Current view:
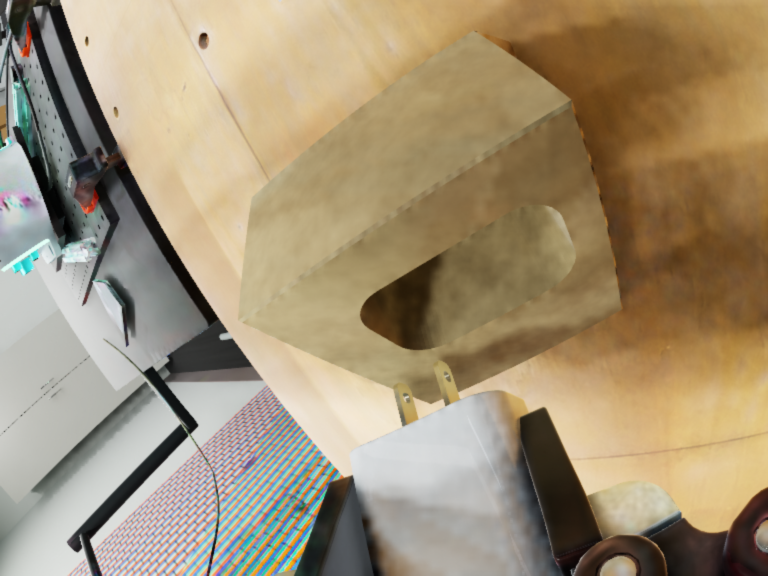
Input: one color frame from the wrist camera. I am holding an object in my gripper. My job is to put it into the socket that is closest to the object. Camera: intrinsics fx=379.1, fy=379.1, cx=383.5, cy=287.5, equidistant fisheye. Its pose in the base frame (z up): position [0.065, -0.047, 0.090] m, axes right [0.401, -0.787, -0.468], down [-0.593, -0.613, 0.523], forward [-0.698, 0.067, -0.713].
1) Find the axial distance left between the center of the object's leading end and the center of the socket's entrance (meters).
0.0015

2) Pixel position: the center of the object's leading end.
[419, 373]

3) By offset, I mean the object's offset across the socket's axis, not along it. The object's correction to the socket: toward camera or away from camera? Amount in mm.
Toward camera, 26.9 mm.

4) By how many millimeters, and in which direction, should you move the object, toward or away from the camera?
26.9 mm toward the camera

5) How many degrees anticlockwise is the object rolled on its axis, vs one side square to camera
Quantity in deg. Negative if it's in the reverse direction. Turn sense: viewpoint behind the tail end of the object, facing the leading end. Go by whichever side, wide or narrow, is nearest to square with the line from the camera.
+28.3

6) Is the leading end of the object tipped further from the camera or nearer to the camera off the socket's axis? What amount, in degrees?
0.4° further

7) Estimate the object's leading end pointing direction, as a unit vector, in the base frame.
[-0.07, 0.66, -0.74]

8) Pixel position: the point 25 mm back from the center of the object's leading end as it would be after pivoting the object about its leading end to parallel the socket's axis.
[442, 467]

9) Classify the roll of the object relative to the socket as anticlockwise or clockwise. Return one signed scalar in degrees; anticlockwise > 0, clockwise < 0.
+3.5

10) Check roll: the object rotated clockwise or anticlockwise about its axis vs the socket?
Anticlockwise

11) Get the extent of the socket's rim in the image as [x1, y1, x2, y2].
[360, 204, 575, 349]

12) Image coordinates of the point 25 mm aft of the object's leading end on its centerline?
[446, 466]

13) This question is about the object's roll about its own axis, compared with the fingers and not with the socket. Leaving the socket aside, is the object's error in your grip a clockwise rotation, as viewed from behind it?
No

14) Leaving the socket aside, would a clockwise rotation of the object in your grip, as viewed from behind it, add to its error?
No

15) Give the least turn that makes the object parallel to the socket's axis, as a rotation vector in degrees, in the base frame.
[-2, -1, -1]

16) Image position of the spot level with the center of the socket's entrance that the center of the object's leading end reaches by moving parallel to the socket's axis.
[418, 368]

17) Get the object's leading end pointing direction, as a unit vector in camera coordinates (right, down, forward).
[-0.20, -0.75, 0.63]

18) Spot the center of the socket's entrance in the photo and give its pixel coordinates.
[473, 290]

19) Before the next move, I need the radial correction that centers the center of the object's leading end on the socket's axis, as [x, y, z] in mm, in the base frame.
[31.4, 4.1, 1.7]

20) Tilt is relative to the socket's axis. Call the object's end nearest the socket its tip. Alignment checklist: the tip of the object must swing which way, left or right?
right

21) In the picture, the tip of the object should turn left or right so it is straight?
right
